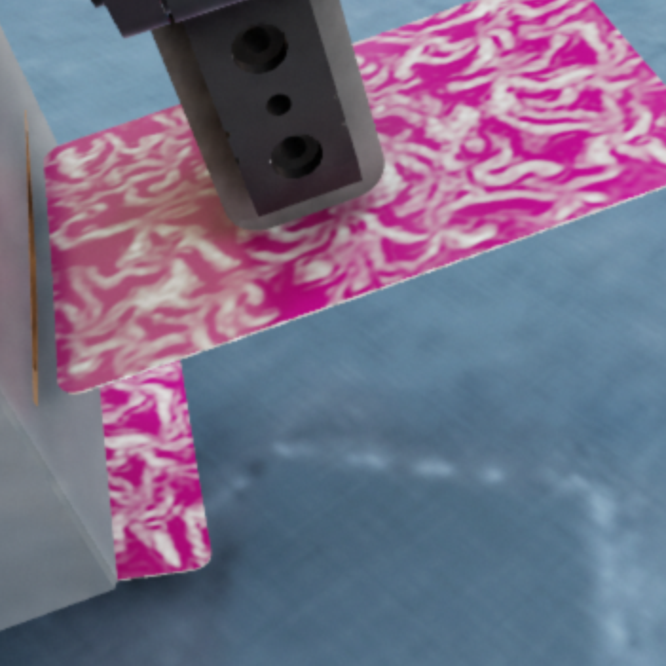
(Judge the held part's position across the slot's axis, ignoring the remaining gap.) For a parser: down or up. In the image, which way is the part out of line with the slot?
down
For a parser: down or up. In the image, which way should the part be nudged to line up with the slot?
up
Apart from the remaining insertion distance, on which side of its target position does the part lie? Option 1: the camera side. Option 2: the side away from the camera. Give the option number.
1
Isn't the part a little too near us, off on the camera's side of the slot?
Yes
